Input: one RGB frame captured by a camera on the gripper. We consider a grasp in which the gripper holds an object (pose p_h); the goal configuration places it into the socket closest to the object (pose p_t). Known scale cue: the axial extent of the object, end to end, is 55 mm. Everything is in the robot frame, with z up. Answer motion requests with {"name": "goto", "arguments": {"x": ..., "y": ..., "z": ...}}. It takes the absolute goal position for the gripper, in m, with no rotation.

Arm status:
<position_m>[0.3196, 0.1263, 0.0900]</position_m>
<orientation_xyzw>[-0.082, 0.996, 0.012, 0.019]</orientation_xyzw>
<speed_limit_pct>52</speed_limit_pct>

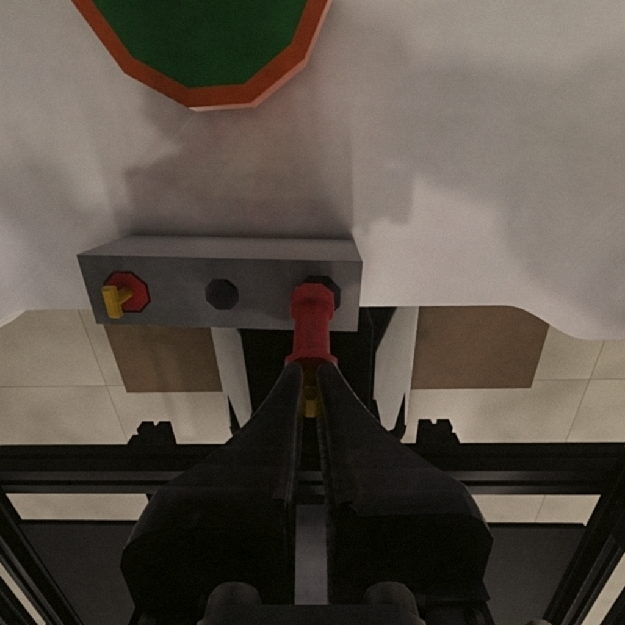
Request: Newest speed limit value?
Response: 52%
